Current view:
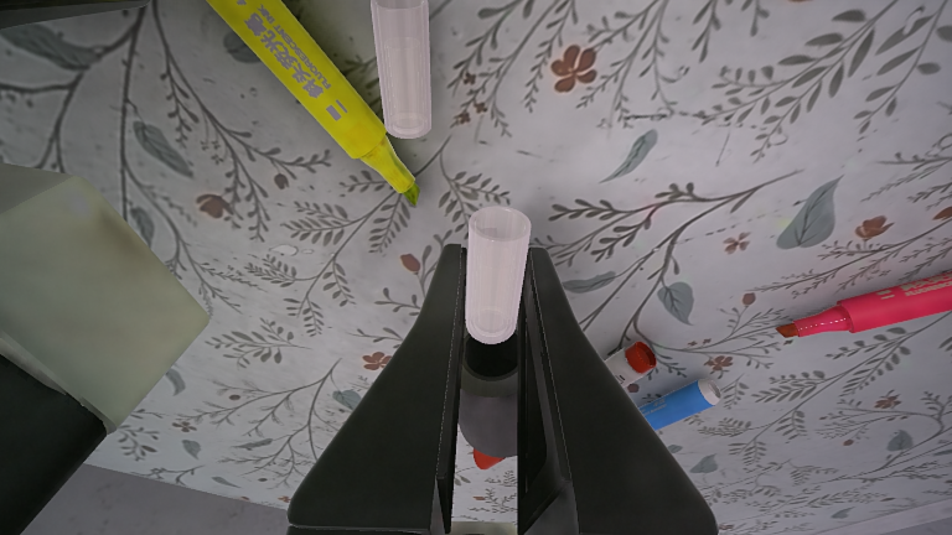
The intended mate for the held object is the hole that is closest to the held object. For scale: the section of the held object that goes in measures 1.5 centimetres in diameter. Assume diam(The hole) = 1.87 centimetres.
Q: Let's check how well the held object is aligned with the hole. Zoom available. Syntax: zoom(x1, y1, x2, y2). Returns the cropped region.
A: zoom(360, 220, 580, 440)
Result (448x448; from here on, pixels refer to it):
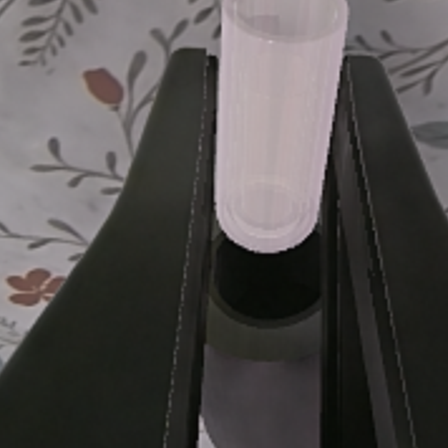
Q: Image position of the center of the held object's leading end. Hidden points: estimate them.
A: [266, 213]
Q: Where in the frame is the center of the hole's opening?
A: [272, 266]
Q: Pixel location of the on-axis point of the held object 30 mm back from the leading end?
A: [281, 47]
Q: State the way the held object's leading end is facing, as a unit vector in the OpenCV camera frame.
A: [-0.04, 0.76, 0.65]
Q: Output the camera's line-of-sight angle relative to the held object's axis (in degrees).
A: 43 degrees
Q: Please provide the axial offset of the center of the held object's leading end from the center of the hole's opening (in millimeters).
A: 12.5 mm
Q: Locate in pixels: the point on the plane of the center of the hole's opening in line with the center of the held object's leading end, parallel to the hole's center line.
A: [273, 265]
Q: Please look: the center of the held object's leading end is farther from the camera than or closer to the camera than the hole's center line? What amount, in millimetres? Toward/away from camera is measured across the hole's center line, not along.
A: farther, 0.2 mm
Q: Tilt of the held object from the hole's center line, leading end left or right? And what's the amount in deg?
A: left, 9 degrees
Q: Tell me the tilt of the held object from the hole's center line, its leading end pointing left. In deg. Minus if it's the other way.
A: 9
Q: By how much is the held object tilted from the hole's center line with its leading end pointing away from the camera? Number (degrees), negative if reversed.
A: -4
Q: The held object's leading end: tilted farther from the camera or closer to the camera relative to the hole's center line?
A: closer
